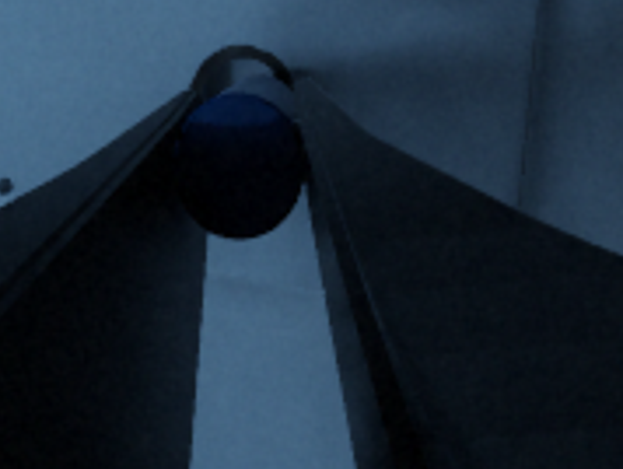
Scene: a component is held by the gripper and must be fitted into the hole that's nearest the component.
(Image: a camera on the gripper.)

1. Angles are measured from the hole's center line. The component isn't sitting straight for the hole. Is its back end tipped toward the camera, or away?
Toward
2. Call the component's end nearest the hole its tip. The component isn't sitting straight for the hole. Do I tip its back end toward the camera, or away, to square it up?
Away
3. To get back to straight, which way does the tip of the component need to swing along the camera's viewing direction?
Toward the camera
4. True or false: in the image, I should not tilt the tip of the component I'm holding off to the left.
False
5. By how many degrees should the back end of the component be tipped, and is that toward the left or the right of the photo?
3°, toward the right.
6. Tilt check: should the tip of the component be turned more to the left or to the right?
left
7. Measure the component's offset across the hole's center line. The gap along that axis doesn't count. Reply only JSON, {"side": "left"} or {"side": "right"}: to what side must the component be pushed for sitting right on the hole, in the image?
{"side": "left"}
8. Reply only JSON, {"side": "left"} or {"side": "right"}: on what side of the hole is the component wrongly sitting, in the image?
{"side": "right"}
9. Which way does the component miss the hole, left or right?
right
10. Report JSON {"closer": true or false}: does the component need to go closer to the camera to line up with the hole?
{"closer": true}
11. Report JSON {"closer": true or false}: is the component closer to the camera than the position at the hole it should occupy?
{"closer": false}
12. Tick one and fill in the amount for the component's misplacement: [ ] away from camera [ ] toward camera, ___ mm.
Away from camera, 1.7 mm
